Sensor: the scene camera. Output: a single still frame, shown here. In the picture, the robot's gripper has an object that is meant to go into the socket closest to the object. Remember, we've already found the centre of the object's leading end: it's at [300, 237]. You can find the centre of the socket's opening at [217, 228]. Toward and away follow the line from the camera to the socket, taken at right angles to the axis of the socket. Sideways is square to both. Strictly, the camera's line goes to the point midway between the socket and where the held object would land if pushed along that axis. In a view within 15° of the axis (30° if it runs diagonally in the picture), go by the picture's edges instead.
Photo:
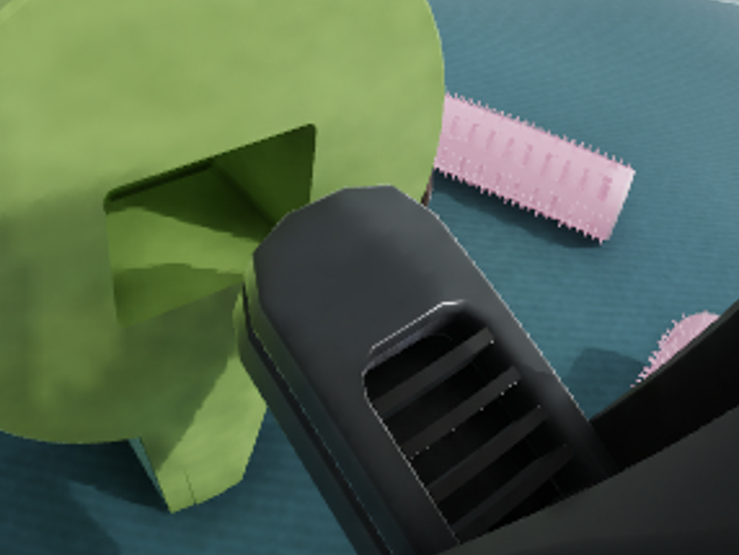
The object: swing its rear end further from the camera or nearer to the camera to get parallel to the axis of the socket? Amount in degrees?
Nearer, 16°
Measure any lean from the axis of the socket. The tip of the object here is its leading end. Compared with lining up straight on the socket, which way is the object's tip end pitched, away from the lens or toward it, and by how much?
Toward the lens, 16°
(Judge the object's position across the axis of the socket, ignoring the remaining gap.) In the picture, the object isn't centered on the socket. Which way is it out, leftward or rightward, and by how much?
Rightward, 5.7 mm
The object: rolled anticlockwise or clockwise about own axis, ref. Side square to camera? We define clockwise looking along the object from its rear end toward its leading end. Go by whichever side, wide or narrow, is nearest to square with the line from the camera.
Clockwise
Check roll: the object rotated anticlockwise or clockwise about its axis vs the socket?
Anticlockwise
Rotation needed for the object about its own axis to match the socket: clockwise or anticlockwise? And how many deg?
Clockwise, 4°
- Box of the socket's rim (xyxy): [102, 120, 317, 330]
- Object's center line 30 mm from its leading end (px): [465, 480]
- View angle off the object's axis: 70°
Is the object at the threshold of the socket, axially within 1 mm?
No
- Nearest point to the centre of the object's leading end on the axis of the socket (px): [261, 276]
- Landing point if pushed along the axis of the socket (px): [252, 192]
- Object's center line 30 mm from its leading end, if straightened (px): [503, 439]
